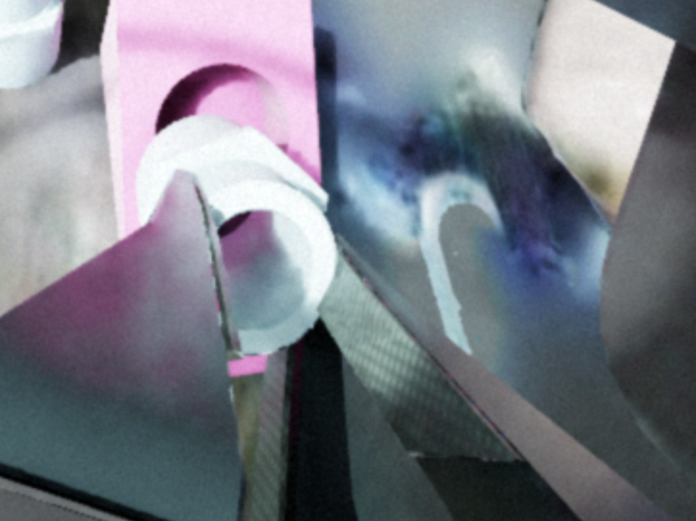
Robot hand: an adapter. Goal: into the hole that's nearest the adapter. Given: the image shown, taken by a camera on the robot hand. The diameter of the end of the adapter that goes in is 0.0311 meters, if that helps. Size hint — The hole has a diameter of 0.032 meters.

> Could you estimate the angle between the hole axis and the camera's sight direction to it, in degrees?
12°

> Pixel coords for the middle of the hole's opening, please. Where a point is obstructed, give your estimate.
(223, 132)

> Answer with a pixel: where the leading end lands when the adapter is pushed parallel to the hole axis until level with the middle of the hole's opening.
(203, 181)

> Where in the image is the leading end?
(204, 182)

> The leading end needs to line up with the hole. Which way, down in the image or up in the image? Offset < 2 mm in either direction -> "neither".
Up

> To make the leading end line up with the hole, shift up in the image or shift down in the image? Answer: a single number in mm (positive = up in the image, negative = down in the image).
11.1

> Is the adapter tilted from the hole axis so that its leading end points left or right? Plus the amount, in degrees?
0°

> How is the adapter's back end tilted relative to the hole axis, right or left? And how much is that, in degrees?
0°

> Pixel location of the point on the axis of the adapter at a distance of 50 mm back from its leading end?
(243, 247)
